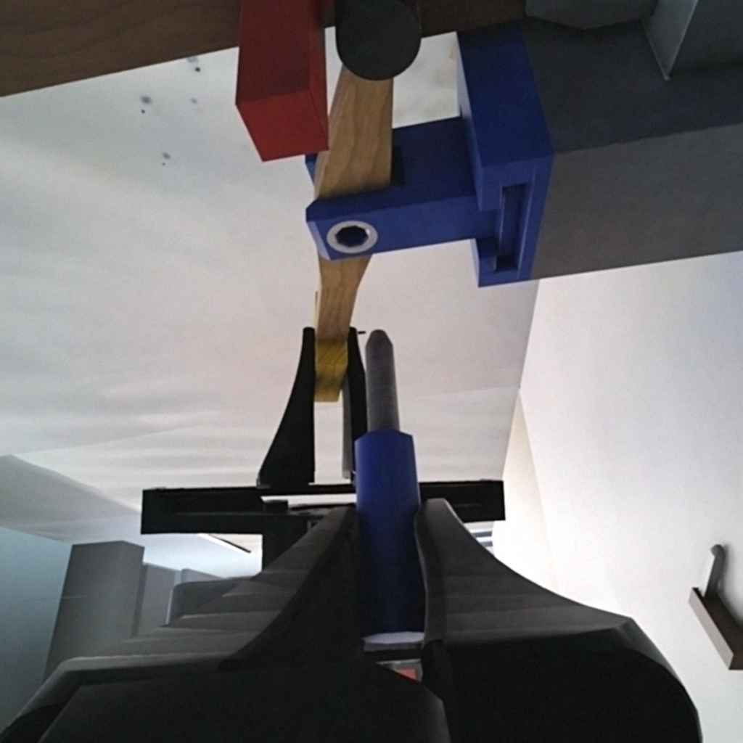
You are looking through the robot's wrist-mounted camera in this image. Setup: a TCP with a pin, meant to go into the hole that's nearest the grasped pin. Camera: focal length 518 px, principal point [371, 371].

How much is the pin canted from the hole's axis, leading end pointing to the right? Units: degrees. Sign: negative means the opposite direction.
1
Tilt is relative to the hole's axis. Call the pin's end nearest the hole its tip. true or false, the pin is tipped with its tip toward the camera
false
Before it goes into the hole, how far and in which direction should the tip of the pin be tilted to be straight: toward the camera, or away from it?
11° toward the camera
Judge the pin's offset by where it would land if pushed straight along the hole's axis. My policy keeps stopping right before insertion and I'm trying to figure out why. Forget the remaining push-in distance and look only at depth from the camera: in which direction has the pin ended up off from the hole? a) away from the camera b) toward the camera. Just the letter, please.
a
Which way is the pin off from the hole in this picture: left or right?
right
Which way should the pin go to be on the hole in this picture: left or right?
left
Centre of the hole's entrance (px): [352, 237]
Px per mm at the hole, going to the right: 3.3
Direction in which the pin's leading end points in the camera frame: [-0.04, -0.82, 0.57]
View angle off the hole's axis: 52 degrees
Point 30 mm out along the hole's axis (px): [358, 325]
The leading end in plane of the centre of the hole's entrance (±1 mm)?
No
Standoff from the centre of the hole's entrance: 30.9 mm
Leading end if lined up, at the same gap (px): [358, 328]
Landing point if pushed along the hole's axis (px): [370, 243]
